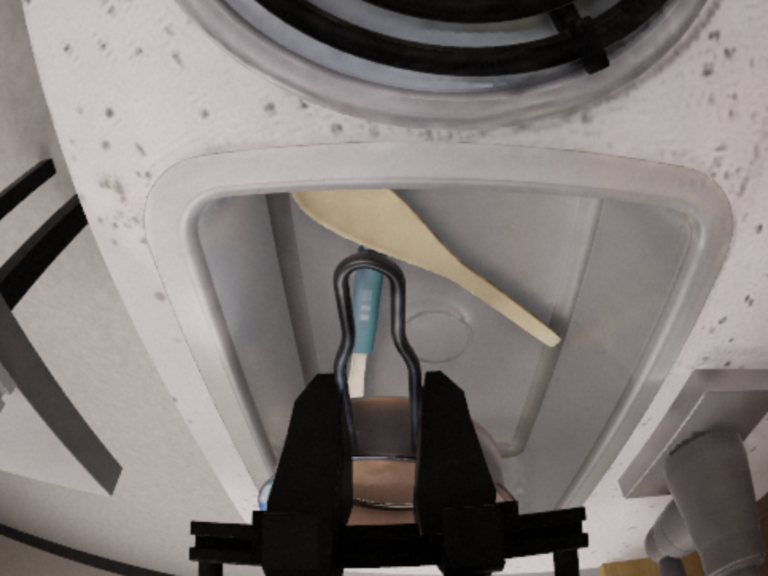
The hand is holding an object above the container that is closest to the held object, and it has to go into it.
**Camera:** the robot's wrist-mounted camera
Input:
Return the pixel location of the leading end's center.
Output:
(391, 458)
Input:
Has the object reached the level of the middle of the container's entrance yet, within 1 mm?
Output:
No
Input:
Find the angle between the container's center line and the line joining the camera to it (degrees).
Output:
58 degrees
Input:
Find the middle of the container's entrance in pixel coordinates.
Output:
(435, 448)
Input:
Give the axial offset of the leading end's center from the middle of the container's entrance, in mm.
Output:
11 mm
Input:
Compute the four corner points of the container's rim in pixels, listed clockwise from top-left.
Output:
(170, 198), (717, 212), (539, 542), (302, 538)
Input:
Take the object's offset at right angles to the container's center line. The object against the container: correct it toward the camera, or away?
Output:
away
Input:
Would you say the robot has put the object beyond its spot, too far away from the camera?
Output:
No
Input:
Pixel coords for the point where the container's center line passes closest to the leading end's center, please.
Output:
(435, 471)
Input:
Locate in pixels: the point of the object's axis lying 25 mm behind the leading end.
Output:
(387, 513)
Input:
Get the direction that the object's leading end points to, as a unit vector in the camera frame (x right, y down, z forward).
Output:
[0.09, -0.70, 0.71]
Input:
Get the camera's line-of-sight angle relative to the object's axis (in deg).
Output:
59 degrees
